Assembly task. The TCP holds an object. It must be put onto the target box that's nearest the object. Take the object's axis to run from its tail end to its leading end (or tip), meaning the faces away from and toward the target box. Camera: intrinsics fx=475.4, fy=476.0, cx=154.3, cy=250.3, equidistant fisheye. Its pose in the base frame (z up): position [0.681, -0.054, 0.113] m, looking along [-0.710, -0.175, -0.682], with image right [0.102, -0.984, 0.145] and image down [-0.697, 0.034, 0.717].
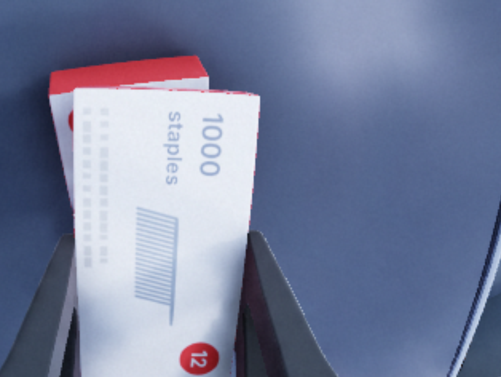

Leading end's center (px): (160, 234)
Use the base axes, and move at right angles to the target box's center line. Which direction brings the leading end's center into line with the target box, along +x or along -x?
-x
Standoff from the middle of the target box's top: 17 mm
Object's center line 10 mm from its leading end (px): (160, 249)
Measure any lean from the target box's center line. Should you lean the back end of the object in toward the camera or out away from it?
away
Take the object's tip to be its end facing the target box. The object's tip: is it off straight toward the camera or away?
Away, by 26.0°.
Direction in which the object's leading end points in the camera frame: [0.00, -0.37, 0.93]
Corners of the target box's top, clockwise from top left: (46, 94), (211, 75), (203, 273), (88, 289)
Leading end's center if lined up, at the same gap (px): (147, 245)
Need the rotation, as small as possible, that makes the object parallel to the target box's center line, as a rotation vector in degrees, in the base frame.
[11, -24, 0]
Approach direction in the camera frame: [-0.15, -0.72, 0.68]
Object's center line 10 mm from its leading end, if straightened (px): (167, 265)
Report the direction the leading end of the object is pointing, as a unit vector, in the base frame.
[-0.41, -0.18, -0.90]
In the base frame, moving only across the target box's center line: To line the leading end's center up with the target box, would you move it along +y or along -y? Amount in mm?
+y, 3 mm
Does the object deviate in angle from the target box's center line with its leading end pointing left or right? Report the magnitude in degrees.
Right, 4.3°
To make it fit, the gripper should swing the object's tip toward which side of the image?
Left
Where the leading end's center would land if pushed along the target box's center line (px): (150, 188)
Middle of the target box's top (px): (139, 199)
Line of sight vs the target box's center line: 40.6°
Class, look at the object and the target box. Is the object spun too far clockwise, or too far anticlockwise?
clockwise
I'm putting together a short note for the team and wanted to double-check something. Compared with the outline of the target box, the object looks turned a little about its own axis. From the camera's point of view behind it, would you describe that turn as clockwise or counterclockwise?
Clockwise
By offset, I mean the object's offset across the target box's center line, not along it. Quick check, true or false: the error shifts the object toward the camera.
True
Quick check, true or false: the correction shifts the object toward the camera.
False
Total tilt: 26.3°
